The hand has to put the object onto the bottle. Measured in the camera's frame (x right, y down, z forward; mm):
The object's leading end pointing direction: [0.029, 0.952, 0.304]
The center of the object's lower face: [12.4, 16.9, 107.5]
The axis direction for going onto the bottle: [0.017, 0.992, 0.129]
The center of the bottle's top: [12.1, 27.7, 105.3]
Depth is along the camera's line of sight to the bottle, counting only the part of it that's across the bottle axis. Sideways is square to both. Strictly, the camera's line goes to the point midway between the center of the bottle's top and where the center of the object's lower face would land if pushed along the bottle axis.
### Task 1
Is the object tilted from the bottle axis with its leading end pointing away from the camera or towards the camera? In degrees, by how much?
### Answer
10.3 deg away

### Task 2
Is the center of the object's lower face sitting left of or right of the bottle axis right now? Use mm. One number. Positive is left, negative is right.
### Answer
0.0

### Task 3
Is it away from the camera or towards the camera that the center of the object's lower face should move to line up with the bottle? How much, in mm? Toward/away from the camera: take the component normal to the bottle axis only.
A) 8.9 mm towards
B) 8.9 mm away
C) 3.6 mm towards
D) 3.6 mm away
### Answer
C

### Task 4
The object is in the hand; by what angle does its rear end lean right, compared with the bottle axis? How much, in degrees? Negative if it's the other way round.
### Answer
0.5
